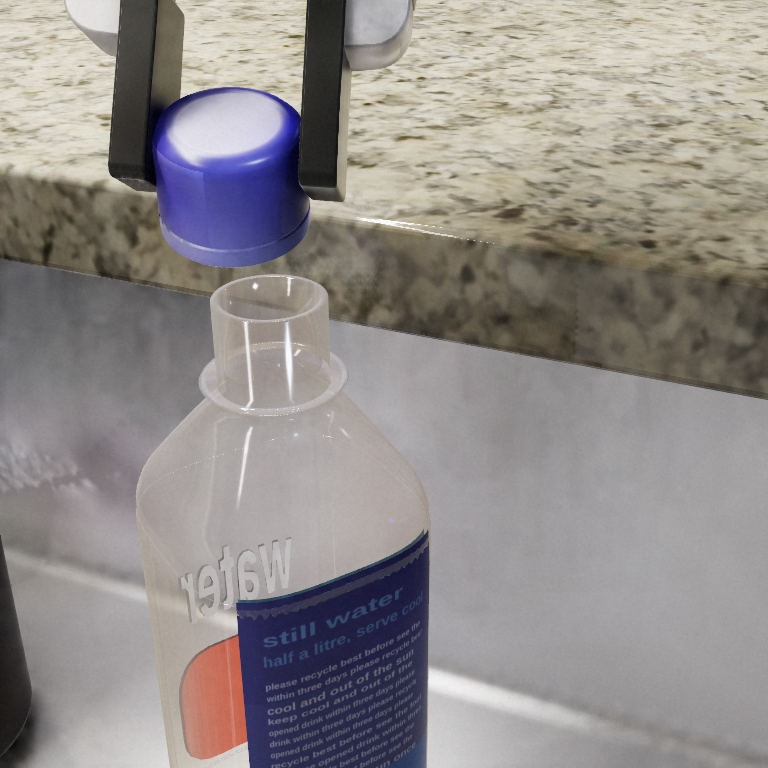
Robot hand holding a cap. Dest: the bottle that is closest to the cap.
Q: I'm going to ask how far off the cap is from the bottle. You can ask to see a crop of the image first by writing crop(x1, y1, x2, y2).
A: crop(90, 80, 490, 480)
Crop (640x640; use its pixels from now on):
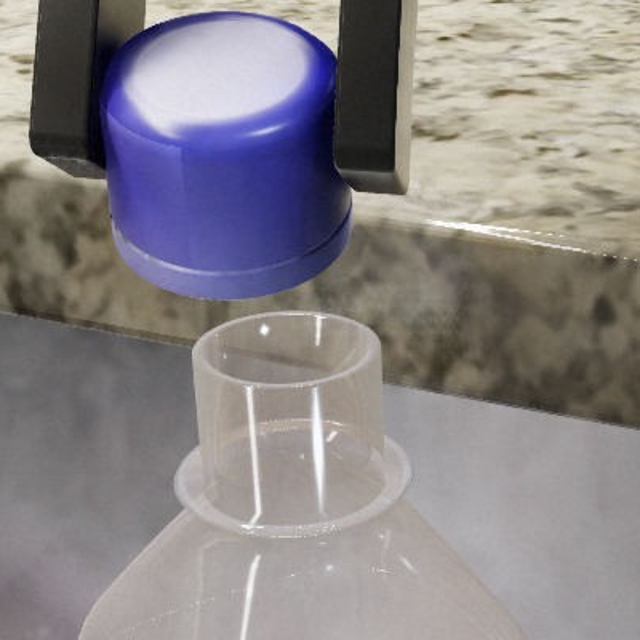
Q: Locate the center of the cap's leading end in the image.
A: [233, 225]
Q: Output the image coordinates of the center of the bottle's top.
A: [287, 348]
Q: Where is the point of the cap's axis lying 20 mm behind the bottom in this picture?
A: [222, 92]
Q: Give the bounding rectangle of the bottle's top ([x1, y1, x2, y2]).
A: [192, 311, 380, 389]
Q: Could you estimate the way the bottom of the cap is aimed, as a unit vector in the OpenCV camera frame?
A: [-0.02, 0.70, 0.71]
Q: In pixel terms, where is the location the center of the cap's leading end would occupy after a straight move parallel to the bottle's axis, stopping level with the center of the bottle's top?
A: [242, 353]
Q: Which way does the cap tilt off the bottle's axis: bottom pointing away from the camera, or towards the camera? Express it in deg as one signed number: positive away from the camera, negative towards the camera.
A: 17
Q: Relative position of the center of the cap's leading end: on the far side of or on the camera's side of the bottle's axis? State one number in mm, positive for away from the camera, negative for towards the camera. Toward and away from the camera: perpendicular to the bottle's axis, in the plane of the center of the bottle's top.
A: -1
